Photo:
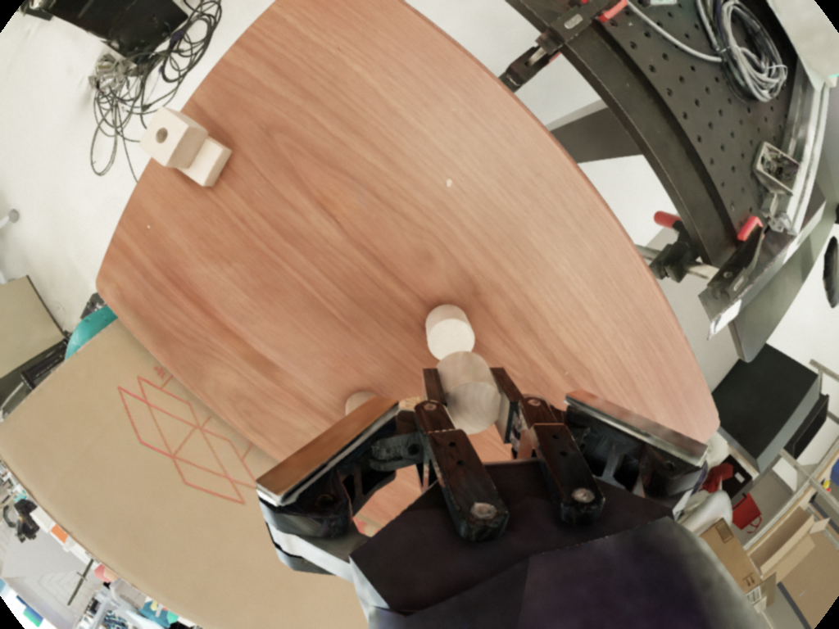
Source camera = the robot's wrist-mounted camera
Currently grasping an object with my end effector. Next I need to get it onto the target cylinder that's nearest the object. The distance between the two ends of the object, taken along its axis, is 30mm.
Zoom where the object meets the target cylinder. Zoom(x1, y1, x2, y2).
zoom(370, 280, 520, 430)
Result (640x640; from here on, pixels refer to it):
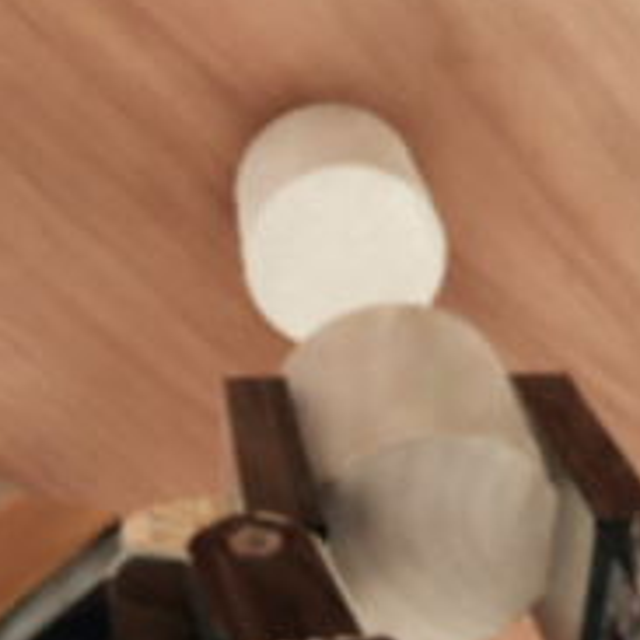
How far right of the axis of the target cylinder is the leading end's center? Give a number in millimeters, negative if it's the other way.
0.1
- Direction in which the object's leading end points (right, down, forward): [-0.05, -0.32, 0.94]
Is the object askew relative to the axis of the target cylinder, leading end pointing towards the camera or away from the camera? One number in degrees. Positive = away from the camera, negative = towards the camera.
0
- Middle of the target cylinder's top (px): [346, 260]
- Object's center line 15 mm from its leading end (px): [408, 474]
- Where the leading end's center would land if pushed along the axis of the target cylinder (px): [352, 279]
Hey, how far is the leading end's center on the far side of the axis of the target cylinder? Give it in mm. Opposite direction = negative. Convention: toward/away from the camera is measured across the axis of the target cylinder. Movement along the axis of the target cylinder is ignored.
3.0
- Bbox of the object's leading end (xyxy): [268, 302, 505, 509]
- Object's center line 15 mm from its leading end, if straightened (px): [405, 474]
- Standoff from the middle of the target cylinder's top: 38.2 mm
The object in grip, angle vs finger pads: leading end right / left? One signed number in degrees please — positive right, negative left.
0
